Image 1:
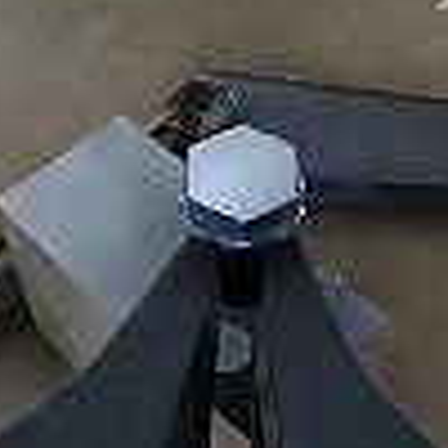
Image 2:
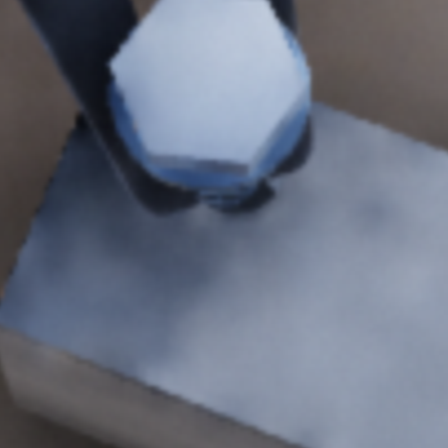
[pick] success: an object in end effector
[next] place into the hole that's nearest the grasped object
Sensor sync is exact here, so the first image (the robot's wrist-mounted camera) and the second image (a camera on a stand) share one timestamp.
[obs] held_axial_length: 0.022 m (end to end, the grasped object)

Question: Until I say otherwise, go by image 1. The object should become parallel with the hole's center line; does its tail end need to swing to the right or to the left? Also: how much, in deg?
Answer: Left, 2°

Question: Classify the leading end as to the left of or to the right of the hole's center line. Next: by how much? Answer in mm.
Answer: Right, 2.2 mm

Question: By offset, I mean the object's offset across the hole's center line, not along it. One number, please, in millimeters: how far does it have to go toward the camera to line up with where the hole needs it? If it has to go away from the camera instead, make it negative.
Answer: +1.7 mm

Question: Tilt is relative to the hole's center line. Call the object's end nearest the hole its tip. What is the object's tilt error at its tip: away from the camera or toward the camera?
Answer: The tip is off by 2° away from the camera.

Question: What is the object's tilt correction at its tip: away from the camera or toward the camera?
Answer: The tip needs 2° toward the camera.
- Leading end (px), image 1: (239, 286)
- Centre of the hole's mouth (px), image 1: (224, 347)
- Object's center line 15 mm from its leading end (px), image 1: (241, 211)
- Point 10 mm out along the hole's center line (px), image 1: (220, 305)
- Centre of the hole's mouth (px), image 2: (235, 166)
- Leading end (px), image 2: (219, 164)
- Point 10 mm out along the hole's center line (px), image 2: (237, 131)
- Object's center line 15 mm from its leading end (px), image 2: (211, 104)
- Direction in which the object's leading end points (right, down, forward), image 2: [0.05, 0.33, 0.94]
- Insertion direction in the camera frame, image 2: [0.01, 0.32, 0.95]
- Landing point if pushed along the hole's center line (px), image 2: (217, 201)
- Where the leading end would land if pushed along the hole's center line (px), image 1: (242, 334)

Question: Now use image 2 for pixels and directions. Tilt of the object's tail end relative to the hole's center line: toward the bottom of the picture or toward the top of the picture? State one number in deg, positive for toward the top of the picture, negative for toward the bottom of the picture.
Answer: 0
